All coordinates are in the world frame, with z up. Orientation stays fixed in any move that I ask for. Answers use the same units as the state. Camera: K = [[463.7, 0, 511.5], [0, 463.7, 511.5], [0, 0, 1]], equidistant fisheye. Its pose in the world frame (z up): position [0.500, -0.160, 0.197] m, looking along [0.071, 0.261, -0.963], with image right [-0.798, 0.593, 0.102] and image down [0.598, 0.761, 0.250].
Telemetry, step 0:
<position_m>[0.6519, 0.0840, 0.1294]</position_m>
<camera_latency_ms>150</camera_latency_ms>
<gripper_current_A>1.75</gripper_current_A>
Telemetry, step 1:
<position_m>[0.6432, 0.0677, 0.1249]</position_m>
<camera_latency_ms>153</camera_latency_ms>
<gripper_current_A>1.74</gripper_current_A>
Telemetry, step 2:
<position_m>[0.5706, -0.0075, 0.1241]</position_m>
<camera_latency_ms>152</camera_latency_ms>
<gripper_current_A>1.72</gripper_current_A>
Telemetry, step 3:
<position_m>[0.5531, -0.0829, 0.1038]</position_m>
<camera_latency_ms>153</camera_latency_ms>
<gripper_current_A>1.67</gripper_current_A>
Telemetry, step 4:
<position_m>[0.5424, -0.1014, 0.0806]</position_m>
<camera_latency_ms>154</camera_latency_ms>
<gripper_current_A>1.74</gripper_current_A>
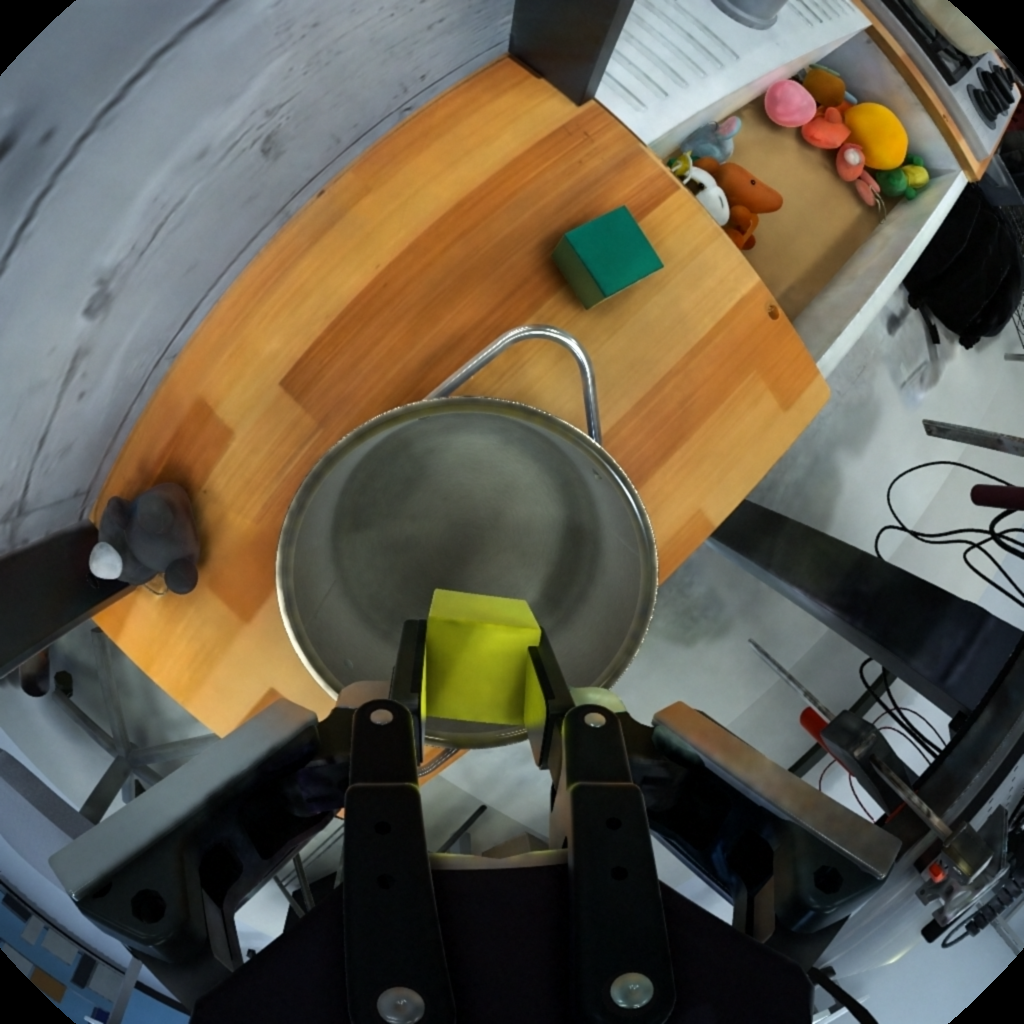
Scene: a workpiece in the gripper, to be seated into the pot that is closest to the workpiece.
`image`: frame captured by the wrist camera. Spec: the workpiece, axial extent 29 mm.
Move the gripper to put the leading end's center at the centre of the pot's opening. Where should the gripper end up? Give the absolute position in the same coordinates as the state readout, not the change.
[0.5379, -0.1102, 0.0752]
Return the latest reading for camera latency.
154 ms
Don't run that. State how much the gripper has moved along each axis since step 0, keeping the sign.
[-0.1095, -0.1854, -0.0488]
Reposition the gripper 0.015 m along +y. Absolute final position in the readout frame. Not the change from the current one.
[0.5424, -0.0864, 0.0806]
